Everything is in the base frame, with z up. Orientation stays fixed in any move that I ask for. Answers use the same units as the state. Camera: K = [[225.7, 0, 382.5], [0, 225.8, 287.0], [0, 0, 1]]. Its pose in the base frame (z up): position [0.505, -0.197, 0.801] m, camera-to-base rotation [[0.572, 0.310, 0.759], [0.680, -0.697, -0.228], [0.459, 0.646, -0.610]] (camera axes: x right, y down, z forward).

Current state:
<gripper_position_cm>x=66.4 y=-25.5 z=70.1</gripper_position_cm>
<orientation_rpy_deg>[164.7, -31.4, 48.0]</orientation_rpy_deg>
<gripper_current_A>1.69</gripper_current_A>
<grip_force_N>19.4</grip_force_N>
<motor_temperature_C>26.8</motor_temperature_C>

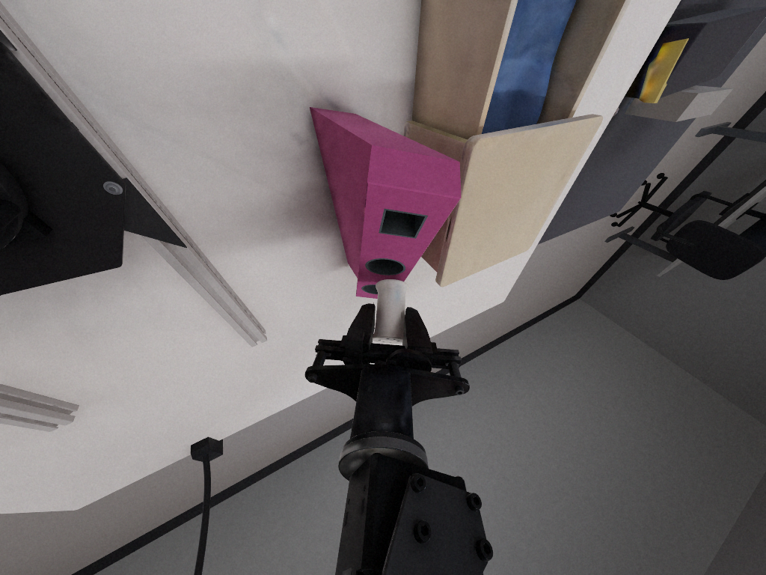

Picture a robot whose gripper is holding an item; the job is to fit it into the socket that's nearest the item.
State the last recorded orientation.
[164.7, -31.4, 48.0]
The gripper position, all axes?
x=66.4 y=-25.5 z=70.1
